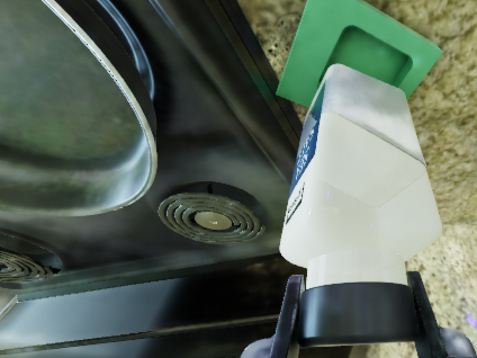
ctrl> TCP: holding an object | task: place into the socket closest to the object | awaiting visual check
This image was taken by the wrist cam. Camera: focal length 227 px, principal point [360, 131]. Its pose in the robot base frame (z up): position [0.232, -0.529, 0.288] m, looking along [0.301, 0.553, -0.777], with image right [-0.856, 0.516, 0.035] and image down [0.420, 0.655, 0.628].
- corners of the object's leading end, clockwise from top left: [331, 58], [406, 90], [368, 138], [304, 118]
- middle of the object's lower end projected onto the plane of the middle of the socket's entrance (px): [353, 90]
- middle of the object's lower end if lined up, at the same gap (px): [365, 90]
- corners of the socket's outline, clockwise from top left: [345, 20], [417, 59], [377, 117], [314, 90]

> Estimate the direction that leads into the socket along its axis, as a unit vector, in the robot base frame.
[0.00, 0.00, -1.00]

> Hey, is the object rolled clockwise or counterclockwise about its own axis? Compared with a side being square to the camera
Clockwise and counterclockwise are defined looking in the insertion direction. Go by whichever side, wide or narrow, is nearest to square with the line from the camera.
clockwise

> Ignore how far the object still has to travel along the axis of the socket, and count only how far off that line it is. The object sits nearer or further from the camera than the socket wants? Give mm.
Further, 15.6 mm.

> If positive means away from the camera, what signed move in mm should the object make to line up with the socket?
-15.6 mm
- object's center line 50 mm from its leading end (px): [354, 145]

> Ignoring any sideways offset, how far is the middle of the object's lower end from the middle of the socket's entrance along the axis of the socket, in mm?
Unclear at this size: probably 9 to 34 mm. A closer look would settle it.
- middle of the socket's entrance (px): [363, 75]
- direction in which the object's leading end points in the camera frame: [-0.04, -0.73, 0.69]

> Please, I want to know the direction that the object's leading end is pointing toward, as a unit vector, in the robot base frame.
[-0.07, -0.12, -0.99]

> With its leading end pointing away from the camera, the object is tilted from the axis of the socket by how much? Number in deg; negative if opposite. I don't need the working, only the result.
-7.8

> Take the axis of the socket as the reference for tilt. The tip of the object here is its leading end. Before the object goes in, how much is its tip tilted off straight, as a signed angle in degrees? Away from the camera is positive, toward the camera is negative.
-7.8°
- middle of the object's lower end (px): [353, 105]
